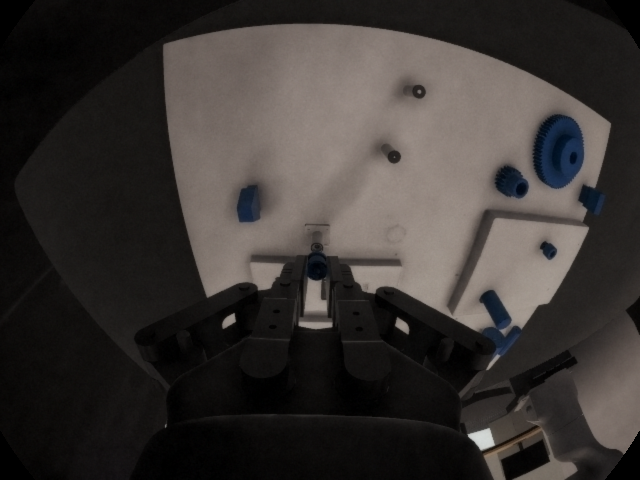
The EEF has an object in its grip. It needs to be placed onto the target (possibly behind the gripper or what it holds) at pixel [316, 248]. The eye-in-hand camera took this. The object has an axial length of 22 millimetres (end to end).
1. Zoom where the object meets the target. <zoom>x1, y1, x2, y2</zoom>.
<zoom>250, 220, 350, 320</zoom>
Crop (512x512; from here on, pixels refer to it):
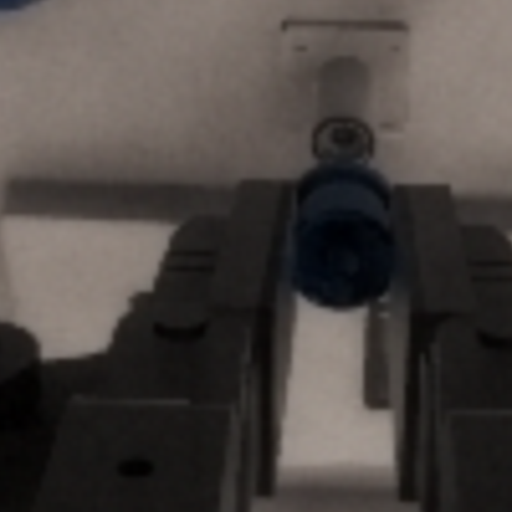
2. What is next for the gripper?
Swing the object's back end 14° farther from the camera, pivoting on its leading end. Move the object 5.7 mm closer to the camera. Then guide it straight on.
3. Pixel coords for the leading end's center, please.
(342, 210)
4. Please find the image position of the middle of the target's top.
(342, 145)
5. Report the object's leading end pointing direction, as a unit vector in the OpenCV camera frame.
[0.00, -0.32, 0.95]
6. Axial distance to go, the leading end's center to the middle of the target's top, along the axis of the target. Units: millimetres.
6.3 mm
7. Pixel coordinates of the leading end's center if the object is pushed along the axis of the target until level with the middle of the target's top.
(342, 181)
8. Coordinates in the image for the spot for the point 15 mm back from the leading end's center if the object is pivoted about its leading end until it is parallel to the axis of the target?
(340, 286)
